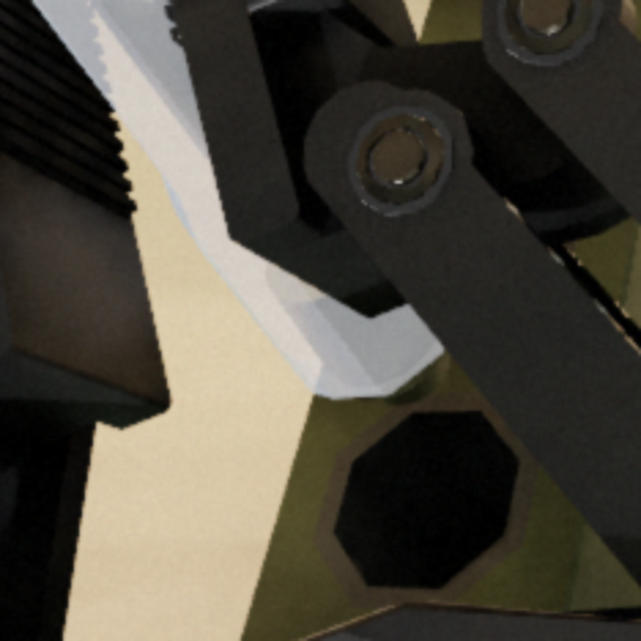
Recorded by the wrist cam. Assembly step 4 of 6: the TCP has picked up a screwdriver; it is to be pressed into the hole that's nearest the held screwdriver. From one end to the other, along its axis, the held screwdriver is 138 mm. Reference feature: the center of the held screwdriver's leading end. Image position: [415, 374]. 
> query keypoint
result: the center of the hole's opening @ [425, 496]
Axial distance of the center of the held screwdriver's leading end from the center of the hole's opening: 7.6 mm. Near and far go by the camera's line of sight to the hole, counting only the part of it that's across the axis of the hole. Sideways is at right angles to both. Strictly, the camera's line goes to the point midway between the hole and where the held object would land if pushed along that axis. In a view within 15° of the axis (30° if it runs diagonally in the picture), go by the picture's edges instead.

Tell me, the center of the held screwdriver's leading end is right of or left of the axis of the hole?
Right
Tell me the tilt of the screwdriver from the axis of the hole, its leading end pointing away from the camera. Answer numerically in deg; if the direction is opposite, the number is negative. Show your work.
Leading end at [415, 374]
30 mm back along its center line: [206, 86]
If it were straight, that would be at [218, 115]
The difference has a component of 32.8 px farther from the camera
At about 9.89 px/mm, that's 32.8 / 9.89 = 3.3 mm
Its back end leans asin(3.3 / 30) = 6° that way, so its leading end points closer to the camera
Answer: -6
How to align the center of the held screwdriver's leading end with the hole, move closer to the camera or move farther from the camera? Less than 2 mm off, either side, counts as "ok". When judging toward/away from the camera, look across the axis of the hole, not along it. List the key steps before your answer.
Leading end at [415, 374], hole at [425, 496]
Gap along the axis ≈ 7.6 mm
Pushed straight in, it lands at [457, 429]
Its miss has a component of 30.4 px farther from the camera
Scale that way ≈ 10.85 px/mm
Offset = 30.4 / 10.85 = 2.8 mm
Answer: Closer
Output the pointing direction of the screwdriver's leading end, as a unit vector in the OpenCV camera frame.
[0.44, 0.74, 0.51]
